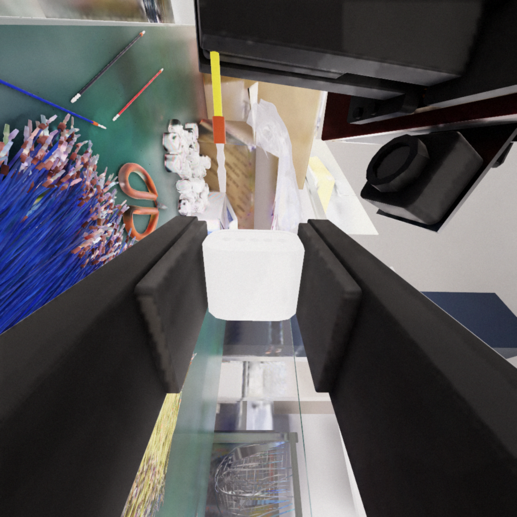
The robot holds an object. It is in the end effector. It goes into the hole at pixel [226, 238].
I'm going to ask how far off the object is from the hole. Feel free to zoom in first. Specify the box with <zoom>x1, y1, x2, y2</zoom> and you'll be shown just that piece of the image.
<zoom>120, 40, 330, 250</zoom>
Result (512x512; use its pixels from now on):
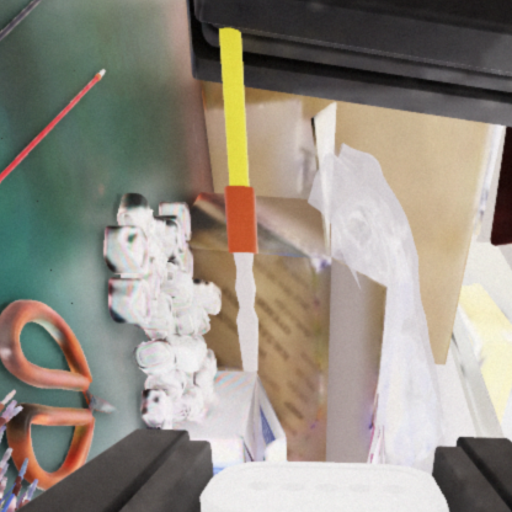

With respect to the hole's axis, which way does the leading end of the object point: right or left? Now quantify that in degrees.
Right, 1°

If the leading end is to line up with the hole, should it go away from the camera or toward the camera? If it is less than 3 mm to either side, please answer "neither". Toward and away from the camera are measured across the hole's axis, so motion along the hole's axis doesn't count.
Toward

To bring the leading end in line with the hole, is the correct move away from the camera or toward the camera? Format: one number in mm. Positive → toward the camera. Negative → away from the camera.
4

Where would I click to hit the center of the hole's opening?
x=259, y=483

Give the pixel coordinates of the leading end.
x=250, y=370

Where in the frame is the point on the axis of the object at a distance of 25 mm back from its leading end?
x=234, y=94

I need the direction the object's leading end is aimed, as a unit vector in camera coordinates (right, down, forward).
[-0.02, 0.90, 0.44]

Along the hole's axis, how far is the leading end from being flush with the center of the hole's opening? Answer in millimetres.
13 mm

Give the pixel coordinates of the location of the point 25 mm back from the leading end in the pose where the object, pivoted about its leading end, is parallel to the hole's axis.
x=238, y=94

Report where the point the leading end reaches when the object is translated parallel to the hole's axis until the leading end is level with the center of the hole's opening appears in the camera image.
x=255, y=473
